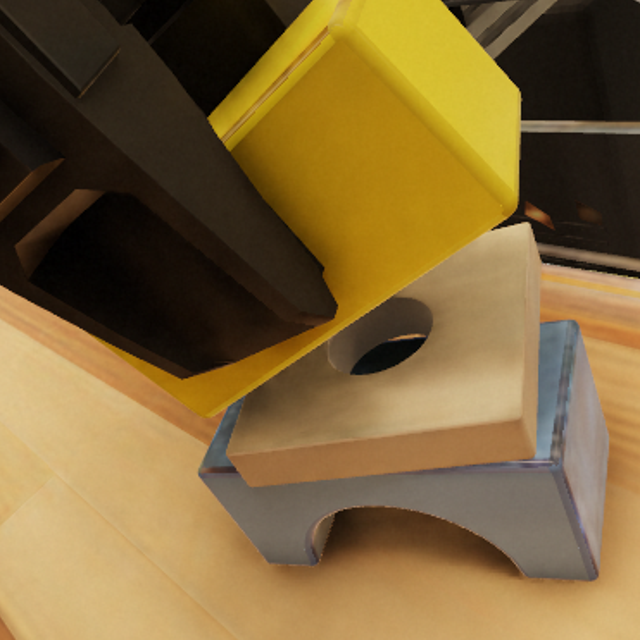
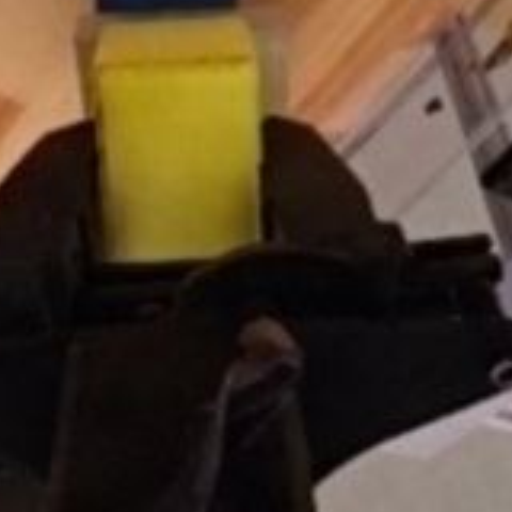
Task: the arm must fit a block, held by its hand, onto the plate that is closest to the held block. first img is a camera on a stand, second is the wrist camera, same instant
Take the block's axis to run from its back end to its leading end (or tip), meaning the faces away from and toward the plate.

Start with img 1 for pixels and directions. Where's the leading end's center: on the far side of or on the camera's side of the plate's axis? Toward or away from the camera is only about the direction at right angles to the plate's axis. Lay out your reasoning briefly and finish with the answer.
Img 1: leading end at [351, 275], plate at [380, 334]
Img 2: leading end at [183, 162], plate at [186, 119]
Let g be the gap along the axis, d the offset away from img 1's camera, and s the offset to the right in img 1
s ≈ 0.0 mm
In img 1 it looks 9.6 mm out along the axis: 0.81 g + 0.59 d = 9.6
In img 2 it looks -0.7 mm across the axis (right is positive): 0.9 d + 0.43 s = -0.7
Solving: g = 12.4 mm, d = -0.8 mm
=> camera's side
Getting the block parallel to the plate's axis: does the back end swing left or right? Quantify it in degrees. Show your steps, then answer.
Leading end at [351, 275]
10 mm back along its center line: [302, 231]
If it were straight, that would be at [324, 220]
The difference has a component of 25.6 px left
At about 7.16 px/mm, that's 25.6 / 7.16 = 3.6 mm
Its back end leans asin(3.6 / 10) = 21° that way, so its leading end points right
=> right, 21°
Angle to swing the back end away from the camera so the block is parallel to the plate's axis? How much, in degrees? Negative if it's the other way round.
-10
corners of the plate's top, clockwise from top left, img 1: [284, 279], [530, 218], [525, 416], [220, 456]
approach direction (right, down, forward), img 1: [0.43, 0.68, 0.60]
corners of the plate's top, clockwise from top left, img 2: [71, 38], [292, 30], [286, 186], [94, 194]
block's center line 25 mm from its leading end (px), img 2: [183, 215]
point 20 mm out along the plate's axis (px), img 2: [188, 188]
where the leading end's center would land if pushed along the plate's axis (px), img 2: [182, 120]
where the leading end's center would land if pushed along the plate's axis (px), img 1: [381, 336]
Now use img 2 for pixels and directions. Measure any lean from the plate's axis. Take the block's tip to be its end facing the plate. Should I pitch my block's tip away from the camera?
No.
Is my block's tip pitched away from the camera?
Yes.
